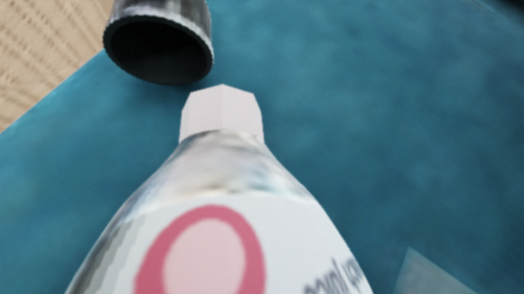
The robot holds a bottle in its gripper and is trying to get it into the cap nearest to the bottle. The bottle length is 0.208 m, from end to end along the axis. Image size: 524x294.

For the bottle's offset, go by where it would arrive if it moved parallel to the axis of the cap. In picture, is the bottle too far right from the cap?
Yes
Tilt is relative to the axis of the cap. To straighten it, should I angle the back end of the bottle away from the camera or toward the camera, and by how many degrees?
Away from the camera, 9.2 degrees
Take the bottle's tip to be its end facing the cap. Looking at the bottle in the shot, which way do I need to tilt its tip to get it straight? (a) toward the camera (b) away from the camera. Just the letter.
a
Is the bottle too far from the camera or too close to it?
Too far from the camera, by 7.1 mm.
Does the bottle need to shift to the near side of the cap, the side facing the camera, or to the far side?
near
